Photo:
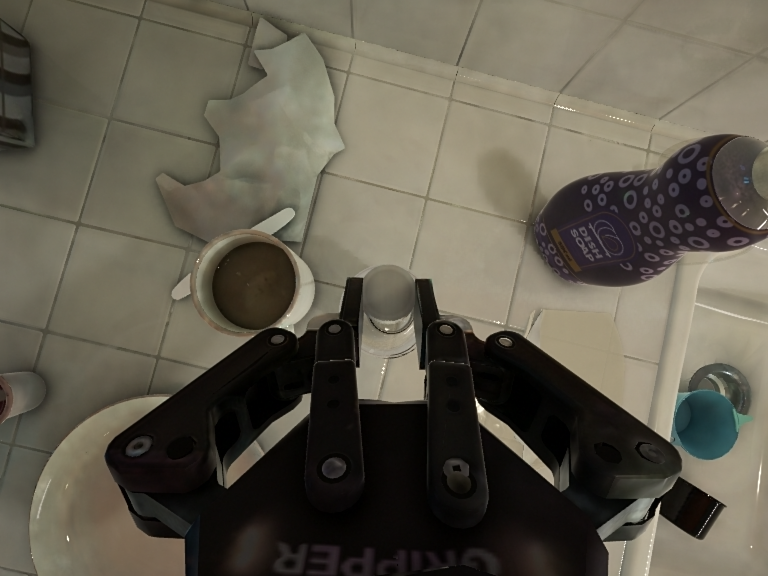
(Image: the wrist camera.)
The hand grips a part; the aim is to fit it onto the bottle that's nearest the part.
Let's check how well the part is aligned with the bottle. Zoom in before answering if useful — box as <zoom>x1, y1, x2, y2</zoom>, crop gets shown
<zoom>310, 240, 450, 380</zoom>
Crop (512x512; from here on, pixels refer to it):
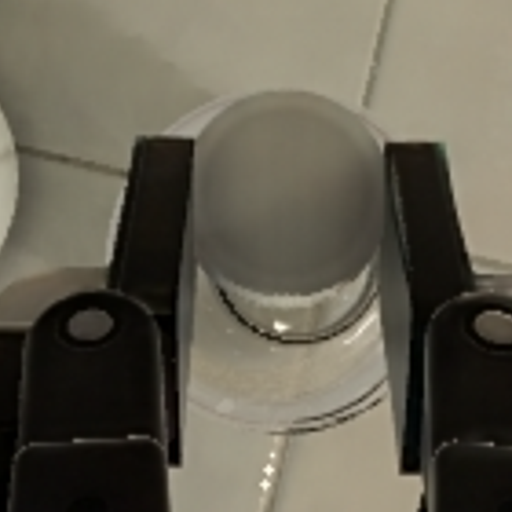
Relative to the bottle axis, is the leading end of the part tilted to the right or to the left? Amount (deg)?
Right, 1 degree
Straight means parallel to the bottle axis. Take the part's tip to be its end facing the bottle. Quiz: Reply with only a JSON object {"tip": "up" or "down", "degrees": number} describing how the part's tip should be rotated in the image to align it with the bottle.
{"tip": "up", "degrees": 6}
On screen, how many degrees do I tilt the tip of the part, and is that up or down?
6°, up
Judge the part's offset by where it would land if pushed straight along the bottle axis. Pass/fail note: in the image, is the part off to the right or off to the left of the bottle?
Off to the left
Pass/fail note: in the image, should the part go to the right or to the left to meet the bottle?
To the right
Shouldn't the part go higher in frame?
No
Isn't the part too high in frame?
Yes
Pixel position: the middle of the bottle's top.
[299, 257]
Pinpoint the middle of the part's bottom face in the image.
[283, 206]
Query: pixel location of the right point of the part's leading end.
[385, 206]
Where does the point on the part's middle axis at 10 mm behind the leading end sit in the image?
[285, 194]
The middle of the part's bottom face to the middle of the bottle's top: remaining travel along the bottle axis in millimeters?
Hard to tell when looking along the axis: roughly 11 to 33 mm. A side view would help.
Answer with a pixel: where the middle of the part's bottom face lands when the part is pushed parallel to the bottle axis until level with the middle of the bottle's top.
[272, 213]
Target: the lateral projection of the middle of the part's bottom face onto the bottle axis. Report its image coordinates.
[314, 256]
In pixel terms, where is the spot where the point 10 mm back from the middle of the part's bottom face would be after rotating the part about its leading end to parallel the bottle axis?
[287, 203]
